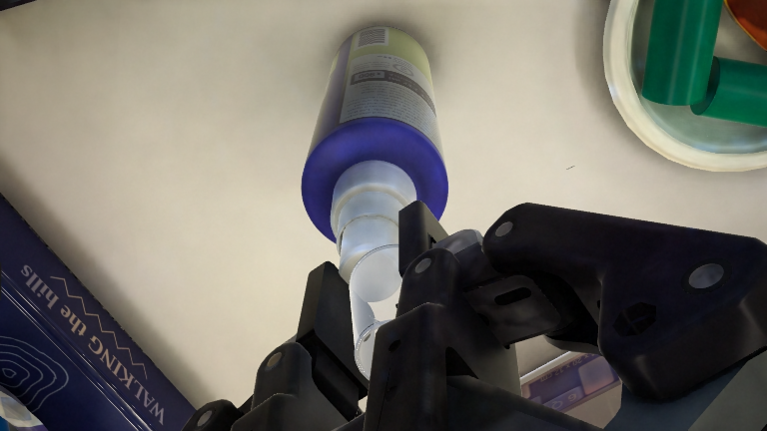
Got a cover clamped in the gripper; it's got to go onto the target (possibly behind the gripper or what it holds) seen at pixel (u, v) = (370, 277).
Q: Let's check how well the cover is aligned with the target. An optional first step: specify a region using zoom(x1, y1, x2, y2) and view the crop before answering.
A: zoom(300, 180, 500, 380)
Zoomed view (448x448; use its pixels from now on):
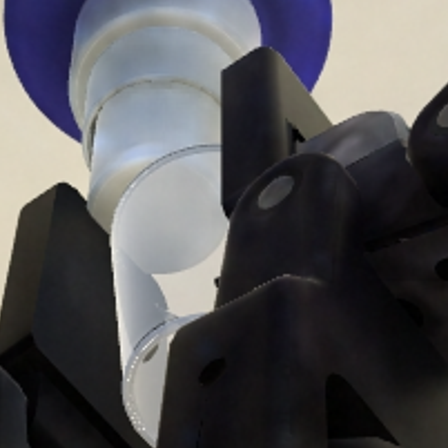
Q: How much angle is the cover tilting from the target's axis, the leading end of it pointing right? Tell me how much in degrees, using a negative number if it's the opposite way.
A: 1.3
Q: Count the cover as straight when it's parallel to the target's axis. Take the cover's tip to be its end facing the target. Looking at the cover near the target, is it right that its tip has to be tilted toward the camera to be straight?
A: Yes
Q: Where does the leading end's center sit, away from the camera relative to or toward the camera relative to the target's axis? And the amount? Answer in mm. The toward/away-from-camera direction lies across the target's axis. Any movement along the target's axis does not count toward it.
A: 0.2 mm away
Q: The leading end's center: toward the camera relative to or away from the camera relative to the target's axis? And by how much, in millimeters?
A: 0.2 mm away
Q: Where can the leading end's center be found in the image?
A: [217, 238]
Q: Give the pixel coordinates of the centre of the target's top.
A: [157, 219]
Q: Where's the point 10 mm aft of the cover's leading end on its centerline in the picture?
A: [216, 282]
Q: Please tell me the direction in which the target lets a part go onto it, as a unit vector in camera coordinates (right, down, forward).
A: [0.01, -0.48, 0.88]
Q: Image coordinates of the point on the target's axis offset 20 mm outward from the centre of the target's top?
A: [152, 320]
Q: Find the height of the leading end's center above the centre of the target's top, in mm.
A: 3.5
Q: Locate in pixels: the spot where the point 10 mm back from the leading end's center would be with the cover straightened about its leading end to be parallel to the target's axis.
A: [218, 287]
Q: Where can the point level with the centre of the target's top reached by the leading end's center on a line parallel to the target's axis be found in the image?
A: [217, 221]
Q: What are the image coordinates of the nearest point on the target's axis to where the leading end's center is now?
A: [156, 235]
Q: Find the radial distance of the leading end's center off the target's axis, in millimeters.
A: 7.4
